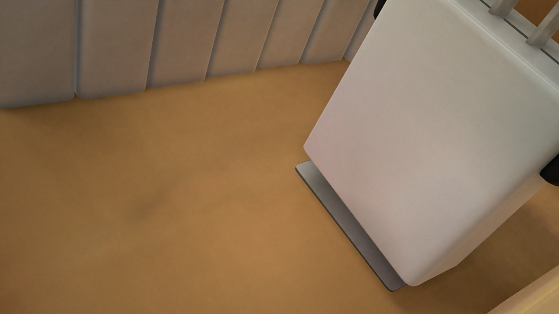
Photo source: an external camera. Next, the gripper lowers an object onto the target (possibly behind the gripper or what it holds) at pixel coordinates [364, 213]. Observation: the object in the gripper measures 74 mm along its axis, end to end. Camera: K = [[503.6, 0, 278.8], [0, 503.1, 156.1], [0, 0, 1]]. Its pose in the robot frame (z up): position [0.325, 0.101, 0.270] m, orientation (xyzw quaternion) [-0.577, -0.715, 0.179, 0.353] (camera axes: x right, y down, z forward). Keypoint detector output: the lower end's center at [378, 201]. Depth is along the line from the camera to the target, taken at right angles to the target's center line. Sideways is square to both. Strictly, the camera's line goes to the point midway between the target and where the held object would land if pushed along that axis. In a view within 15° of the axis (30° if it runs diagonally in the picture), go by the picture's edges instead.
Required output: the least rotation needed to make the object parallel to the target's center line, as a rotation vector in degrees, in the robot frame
[4, 3, 0]
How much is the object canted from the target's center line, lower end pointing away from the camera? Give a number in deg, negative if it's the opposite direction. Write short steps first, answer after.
If it were straight, the object would be seen about 48° from end-on
It's seen about 52° from end-on
Its rear end leans 52 - 48 = 4° further from the camera, so its lower end points nearer to the camera
Answer: -4
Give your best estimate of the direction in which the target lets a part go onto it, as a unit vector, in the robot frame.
[0.00, 0.00, -1.00]
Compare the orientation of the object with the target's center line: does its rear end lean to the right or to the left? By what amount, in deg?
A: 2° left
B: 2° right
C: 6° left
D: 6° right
B
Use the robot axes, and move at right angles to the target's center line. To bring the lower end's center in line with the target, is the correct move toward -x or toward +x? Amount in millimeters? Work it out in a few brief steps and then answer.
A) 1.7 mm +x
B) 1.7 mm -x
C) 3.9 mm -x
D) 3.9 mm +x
Move to the right ≈ -1.5 mm, along [0.47, 0.88, 0.00]
Move further from the camera ≈ 3.6 mm, along [-0.88, 0.47, 0.00]
x: -1.5 × 0.47 + 3.6 × -0.88 = -3.9 mm
Answer: C
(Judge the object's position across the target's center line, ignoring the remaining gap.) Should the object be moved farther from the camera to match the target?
Yes
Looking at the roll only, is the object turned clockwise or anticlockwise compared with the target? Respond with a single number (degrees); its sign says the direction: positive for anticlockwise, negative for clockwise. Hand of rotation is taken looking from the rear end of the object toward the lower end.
-1
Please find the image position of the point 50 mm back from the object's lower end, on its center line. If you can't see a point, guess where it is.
[482, 70]
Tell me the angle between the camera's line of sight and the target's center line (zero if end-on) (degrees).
46°
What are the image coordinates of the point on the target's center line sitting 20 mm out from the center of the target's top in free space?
[392, 173]
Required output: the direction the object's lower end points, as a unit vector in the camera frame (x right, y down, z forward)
[-0.37, 0.68, 0.64]
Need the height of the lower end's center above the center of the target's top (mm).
11.0 mm
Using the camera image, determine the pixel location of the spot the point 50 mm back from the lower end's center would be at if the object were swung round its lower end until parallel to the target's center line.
[471, 72]
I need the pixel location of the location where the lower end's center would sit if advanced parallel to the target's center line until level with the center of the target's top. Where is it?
[363, 222]
